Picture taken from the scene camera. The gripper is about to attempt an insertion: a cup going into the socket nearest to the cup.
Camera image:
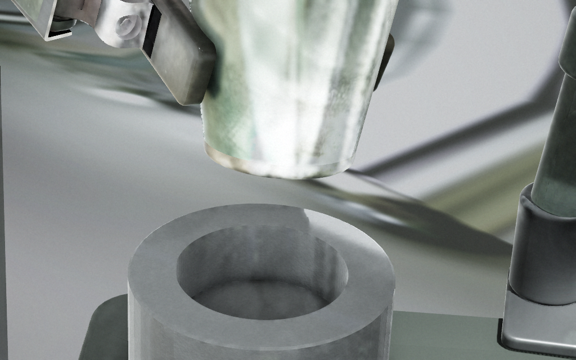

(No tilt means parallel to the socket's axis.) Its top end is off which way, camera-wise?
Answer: Away from the camera.

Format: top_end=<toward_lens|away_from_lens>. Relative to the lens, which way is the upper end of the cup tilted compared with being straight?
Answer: top_end=away_from_lens

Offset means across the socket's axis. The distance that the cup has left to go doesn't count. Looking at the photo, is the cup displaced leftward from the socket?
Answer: No

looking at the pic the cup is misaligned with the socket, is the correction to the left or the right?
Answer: to the left

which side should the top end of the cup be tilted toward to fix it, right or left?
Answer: left

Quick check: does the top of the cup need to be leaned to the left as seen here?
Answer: Yes.

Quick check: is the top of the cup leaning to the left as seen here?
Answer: No.

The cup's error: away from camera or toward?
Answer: Away from the camera.
